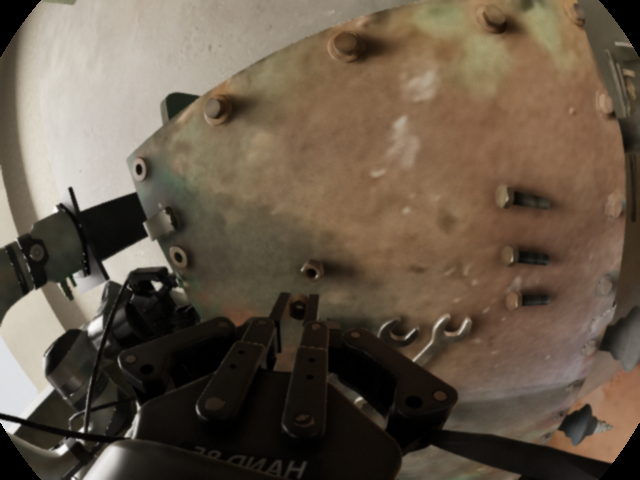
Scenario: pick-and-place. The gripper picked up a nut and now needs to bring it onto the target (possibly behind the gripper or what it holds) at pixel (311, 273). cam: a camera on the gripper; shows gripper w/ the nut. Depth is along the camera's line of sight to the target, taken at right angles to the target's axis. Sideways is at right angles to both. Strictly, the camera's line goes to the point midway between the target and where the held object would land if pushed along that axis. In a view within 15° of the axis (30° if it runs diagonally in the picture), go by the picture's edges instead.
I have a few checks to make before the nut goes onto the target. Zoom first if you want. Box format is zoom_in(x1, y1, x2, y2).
zoom_in(250, 240, 350, 340)
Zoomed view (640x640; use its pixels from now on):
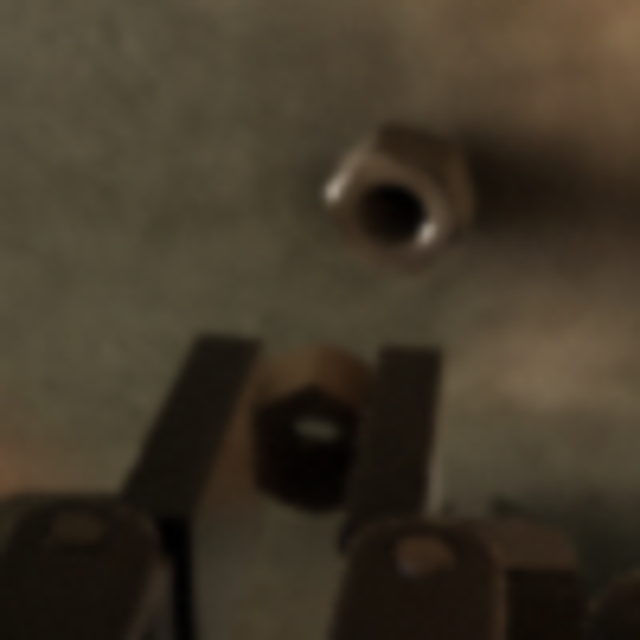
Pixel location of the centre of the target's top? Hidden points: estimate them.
(393, 216)
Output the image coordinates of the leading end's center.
(323, 405)
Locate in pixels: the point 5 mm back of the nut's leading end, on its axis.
(317, 433)
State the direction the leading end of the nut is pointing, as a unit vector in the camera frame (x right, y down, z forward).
[0.06, -0.35, 0.93]
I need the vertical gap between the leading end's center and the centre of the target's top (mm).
26 mm
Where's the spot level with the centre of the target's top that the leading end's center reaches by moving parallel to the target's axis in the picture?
(383, 276)
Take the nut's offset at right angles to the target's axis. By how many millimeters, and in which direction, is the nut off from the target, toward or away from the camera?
8 mm away from the camera
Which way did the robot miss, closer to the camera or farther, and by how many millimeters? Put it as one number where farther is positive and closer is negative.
+8 mm
